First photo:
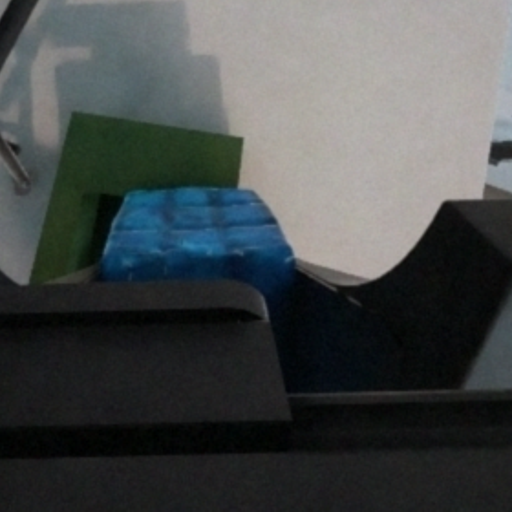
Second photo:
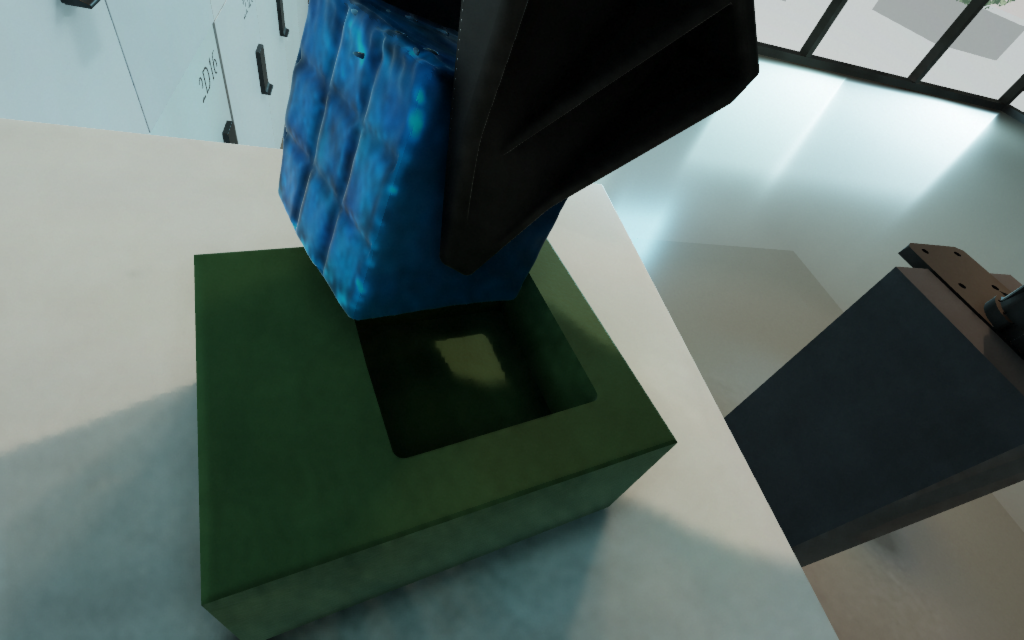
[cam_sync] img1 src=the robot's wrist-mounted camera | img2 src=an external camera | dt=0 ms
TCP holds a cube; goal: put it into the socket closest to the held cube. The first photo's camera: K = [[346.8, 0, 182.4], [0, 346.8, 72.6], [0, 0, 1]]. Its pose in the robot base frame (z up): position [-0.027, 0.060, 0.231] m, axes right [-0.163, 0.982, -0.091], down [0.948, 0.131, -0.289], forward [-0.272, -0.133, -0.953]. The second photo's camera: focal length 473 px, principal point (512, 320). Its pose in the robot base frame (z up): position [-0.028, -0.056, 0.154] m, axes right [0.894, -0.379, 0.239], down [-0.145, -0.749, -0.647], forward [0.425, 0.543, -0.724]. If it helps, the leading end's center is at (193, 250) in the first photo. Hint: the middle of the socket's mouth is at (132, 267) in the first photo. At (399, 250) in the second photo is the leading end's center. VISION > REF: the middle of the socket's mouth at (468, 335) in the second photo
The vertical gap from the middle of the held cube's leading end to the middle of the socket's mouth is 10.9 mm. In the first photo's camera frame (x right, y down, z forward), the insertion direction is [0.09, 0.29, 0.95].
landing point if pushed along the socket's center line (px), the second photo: (396, 275)
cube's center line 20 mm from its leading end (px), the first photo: (194, 273)
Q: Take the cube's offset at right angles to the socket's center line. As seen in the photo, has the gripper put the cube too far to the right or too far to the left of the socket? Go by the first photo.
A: It has put it too far to the right.
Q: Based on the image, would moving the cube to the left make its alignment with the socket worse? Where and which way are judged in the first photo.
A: No
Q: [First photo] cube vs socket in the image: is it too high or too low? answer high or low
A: high
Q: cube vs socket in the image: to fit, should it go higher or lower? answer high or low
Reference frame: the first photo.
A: low
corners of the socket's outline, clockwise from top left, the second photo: (341, 271), (518, 254), (604, 403), (391, 461)
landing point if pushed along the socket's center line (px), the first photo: (194, 246)
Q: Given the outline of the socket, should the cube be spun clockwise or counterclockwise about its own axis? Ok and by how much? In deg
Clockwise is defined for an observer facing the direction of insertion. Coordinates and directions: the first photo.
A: clockwise, 10.4°
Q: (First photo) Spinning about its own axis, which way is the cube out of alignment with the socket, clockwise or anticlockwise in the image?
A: It's out anticlockwise.
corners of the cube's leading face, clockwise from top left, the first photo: (127, 189), (255, 185), (260, 311), (130, 315)
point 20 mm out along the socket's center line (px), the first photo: (121, 278)
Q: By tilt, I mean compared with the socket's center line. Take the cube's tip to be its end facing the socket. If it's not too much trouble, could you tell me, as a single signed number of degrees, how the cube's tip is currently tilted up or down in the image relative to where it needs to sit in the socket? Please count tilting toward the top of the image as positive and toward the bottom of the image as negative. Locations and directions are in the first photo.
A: +15.3°
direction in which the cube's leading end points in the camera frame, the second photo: [-0.40, 0.75, 0.52]
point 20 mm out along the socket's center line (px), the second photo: (481, 291)
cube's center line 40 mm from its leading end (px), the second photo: (440, 127)
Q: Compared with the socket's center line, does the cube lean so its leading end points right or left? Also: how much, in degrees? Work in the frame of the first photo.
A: left, 4.9°
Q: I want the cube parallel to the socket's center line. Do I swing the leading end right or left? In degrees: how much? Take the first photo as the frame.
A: right, 4.9°
